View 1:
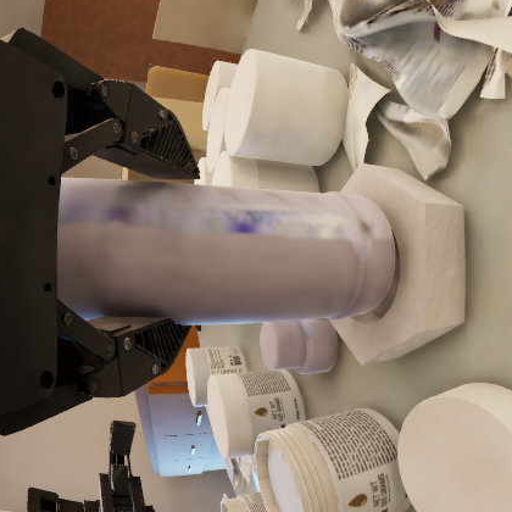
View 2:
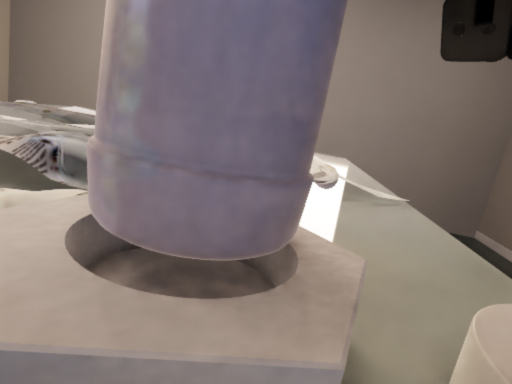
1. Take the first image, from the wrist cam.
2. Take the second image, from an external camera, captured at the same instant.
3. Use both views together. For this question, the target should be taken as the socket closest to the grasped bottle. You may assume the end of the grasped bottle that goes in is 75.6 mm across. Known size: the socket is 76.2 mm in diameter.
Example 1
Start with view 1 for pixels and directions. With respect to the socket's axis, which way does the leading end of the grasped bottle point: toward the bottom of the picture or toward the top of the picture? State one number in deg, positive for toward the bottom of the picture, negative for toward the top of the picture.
0
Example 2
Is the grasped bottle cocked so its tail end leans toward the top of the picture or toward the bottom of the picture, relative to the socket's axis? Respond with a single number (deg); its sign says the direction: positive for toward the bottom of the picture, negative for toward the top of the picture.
0
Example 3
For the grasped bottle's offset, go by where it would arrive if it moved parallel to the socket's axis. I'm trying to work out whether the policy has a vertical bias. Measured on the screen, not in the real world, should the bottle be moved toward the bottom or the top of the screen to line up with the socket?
Bottom
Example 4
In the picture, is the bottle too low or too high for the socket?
It's too high in the picture.
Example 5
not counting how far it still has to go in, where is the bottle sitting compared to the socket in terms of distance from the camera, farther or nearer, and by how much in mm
nearer, 5.7 mm
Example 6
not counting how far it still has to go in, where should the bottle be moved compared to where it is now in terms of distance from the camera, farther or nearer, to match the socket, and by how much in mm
farther, 5.7 mm
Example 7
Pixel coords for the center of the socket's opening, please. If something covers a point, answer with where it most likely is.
(361, 265)
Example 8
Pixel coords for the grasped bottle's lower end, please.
(362, 255)
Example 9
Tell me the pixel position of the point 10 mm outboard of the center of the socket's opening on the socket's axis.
(348, 265)
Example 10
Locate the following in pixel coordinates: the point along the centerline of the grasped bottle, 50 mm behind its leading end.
(288, 255)
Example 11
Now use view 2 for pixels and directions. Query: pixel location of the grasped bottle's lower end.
(196, 221)
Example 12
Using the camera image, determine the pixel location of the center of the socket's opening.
(190, 238)
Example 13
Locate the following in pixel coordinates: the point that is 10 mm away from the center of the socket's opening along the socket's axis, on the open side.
(194, 210)
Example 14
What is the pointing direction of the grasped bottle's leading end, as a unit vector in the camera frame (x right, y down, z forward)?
[-0.19, 0.96, 0.22]
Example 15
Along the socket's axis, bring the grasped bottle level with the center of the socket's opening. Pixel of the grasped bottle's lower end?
(195, 230)
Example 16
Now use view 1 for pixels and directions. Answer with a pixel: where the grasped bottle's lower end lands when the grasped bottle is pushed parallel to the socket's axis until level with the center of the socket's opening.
(366, 255)
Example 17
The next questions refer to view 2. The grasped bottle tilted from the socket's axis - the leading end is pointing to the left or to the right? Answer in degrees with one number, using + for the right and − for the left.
0
